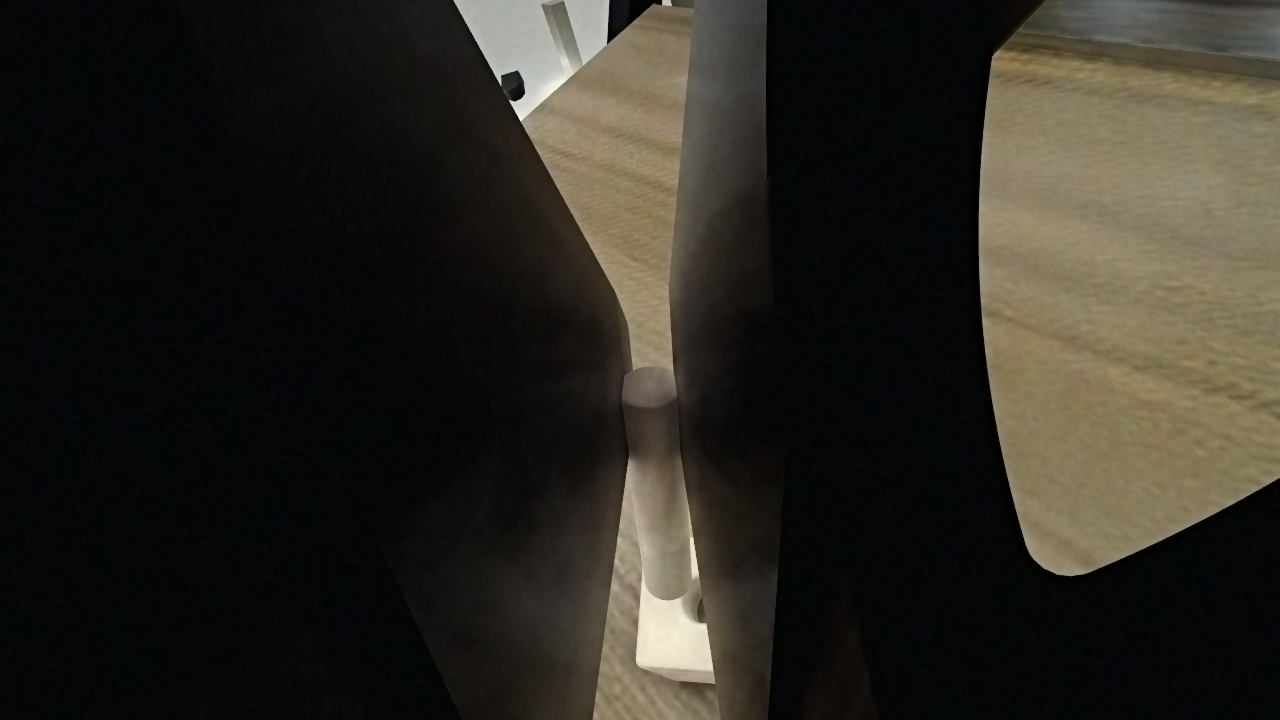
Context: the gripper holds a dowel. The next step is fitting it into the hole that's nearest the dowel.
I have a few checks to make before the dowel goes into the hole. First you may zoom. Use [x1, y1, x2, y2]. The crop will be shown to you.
[570, 450, 790, 670]
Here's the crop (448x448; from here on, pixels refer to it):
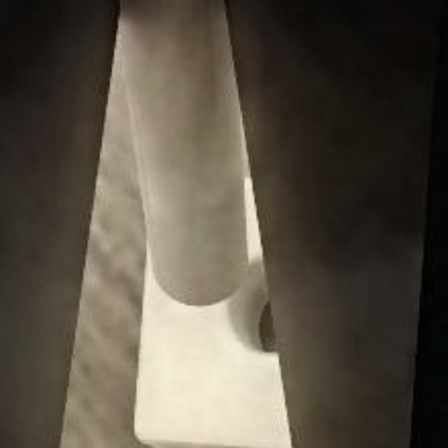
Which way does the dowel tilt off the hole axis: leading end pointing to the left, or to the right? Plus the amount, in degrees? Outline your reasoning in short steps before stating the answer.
Leading end at [200, 263]
30 mm back along its center line: [178, 45]
If it were straight, that would be at [76, 164]
The difference has a component of 90.8 px to the right
At about 12.72 px/mm, that's 90.8 / 12.72 = 7.1 mm
Its back end leans asin(7.1 / 30) = 14° that way, so its leading end points to the left
Answer: 14° left
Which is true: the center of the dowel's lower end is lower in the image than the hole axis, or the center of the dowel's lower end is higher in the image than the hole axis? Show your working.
Leading end at [200, 263], hole at [268, 303]
Gap along the axis ≈ 26.8 mm
Pushed straight in, it lands at [273, 321]
Its miss has a component of 18.6 px toward the bottom of the picture
Scale that way ≈ 9.66 px/mm
Offset = 18.6 / 9.66 = 1.9 mm
Answer: lower
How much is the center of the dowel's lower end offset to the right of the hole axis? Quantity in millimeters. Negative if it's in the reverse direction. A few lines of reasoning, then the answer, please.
Leading end at [200, 263], hole at [268, 303]
Gap along the axis ≈ 26.8 mm
Pushed straight in, it lands at [273, 321]
Its miss has a component of 3.2 px to the right
Scale that way ≈ 8.87 px/mm
Offset = 3.2 / 8.87 = 0.4 mm
Answer: 0.4
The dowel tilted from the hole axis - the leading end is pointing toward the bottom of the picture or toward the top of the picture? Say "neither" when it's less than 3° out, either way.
down
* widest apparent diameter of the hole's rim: 98 px
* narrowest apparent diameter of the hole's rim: 90 px
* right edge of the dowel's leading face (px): [248, 265]
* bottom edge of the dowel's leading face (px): [200, 308]
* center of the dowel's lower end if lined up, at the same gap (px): [195, 241]
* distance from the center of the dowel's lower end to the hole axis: 2.0 mm
